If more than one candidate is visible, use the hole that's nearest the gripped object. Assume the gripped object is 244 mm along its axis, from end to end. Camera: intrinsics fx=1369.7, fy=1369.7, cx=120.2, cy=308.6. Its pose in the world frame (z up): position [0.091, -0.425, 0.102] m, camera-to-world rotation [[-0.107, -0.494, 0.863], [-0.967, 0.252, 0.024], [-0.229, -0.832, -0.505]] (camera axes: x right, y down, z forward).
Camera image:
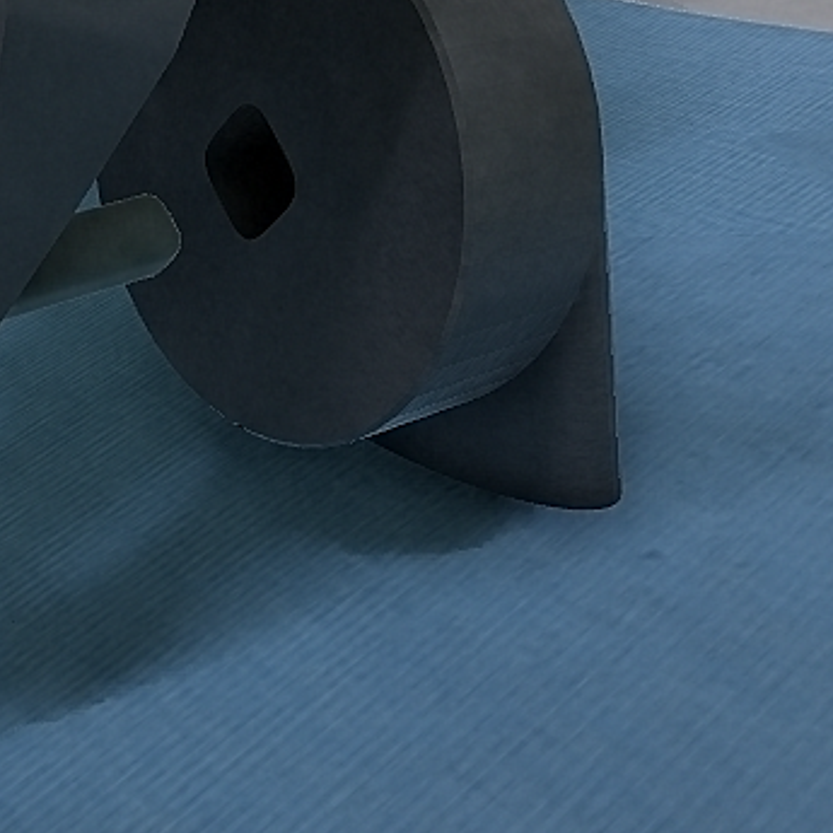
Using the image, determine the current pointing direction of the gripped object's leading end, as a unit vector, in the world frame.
[0.51, -0.83, -0.25]

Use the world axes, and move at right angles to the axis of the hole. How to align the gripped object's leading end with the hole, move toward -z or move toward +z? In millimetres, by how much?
+z, 2.8 mm

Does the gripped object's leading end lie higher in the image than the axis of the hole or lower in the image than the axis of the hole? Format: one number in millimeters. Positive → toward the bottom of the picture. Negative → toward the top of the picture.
+4.0

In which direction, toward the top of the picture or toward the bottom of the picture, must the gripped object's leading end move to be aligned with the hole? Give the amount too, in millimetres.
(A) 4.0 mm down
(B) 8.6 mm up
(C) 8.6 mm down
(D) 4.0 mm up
D

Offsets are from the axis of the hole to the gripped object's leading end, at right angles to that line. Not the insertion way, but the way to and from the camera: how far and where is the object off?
2.1 mm too close to the camera

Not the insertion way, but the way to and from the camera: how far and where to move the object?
2.1 mm farther from the camera
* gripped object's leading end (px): (160, 231)
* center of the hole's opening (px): (248, 172)
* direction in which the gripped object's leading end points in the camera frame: [0.80, -0.25, 0.54]
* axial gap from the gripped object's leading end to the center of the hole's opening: 13.6 mm
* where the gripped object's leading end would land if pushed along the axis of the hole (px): (268, 208)
